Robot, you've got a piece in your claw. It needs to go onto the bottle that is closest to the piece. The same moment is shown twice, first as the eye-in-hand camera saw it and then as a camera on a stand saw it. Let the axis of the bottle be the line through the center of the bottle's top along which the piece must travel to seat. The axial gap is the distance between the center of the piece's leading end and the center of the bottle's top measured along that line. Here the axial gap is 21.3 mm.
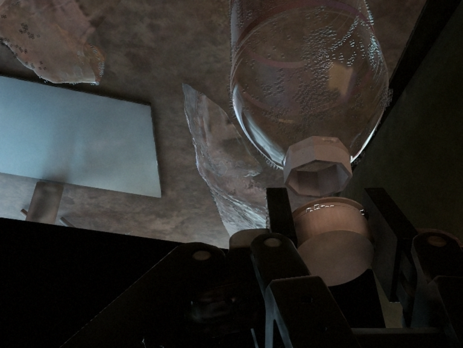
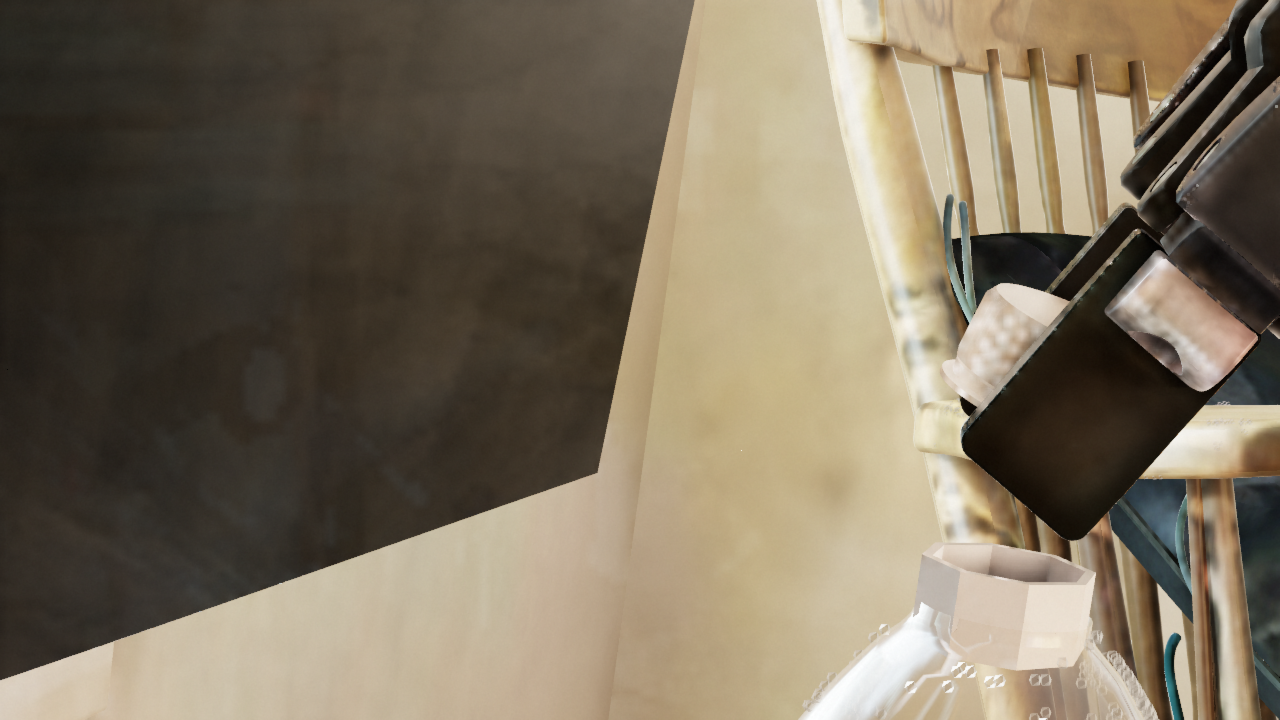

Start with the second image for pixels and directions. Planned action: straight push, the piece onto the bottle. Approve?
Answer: Not yet. Tilt the piece's tail end 16° left and 3° away from the camera, pivoting on its leading end. Shift the piece 0.1 cm left. Then slide it straight on.
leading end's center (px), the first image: (325, 229)
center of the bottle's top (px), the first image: (317, 180)
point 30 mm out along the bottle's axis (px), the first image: (327, 253)
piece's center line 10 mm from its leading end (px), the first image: (332, 251)
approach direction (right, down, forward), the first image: [0.00, -0.81, 0.59]
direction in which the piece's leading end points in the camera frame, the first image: [-0.06, -0.62, 0.79]
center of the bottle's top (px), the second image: (1009, 563)
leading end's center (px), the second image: (1038, 416)
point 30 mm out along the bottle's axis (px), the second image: (1041, 353)
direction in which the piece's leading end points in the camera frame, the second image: [-0.38, 0.89, 0.24]
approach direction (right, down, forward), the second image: [-0.13, 0.98, 0.16]
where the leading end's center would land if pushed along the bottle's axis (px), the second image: (1015, 564)
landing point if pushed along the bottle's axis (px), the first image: (318, 178)
